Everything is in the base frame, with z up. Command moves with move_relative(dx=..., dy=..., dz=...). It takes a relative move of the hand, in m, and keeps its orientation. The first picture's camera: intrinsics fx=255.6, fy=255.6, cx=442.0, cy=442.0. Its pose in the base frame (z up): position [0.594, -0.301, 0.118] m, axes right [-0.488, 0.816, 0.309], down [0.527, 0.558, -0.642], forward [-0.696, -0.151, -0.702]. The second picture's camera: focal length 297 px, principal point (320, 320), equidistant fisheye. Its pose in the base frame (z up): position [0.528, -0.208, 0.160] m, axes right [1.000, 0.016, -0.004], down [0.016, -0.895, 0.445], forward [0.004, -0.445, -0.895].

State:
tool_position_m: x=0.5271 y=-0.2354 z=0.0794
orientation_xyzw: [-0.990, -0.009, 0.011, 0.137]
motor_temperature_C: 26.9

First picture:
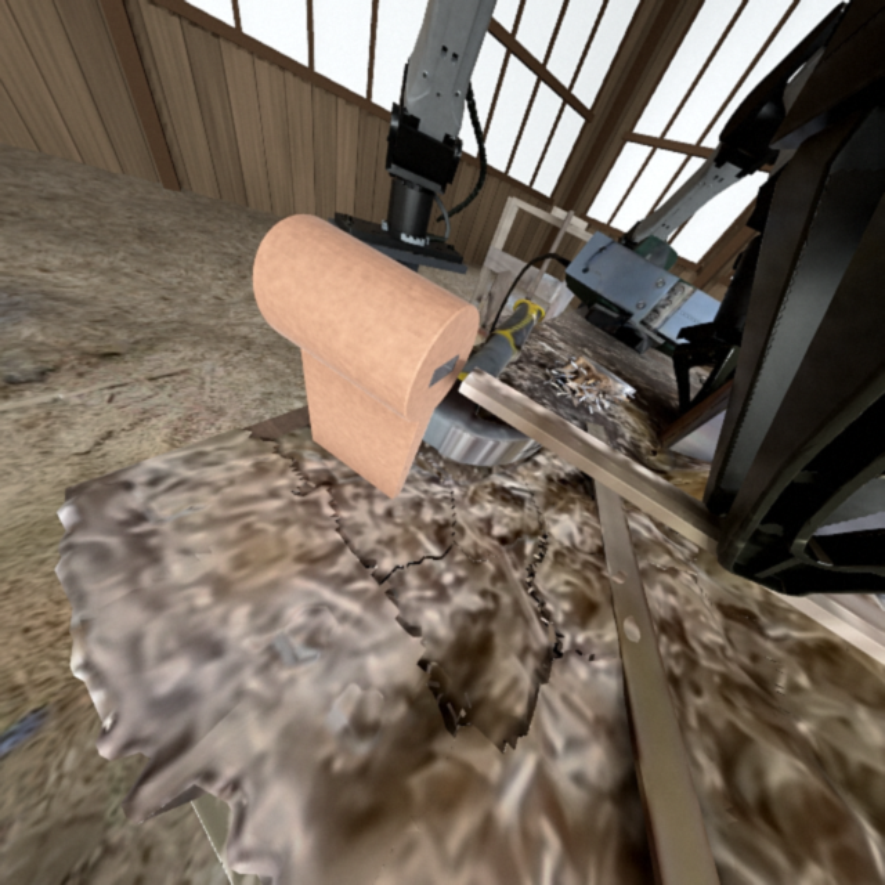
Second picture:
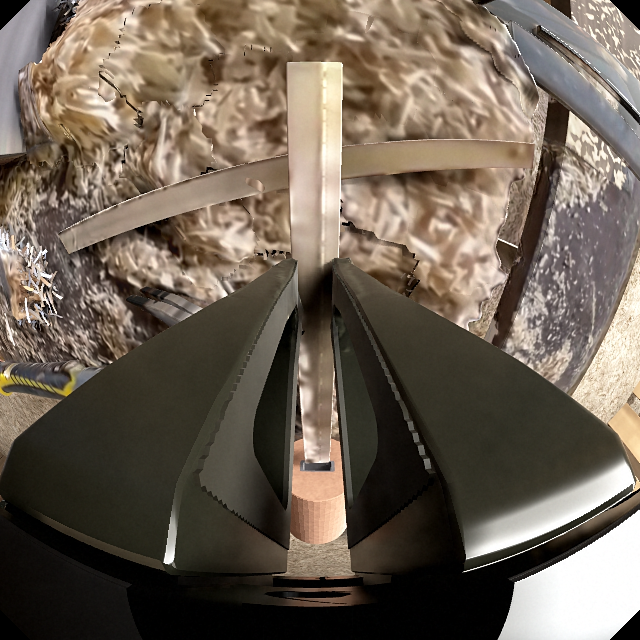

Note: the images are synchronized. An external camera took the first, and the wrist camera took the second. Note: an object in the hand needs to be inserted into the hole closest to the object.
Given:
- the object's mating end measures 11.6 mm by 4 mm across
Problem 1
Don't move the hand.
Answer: move_relative(dx=0.0000, dy=0.0000, dz=0.0000)
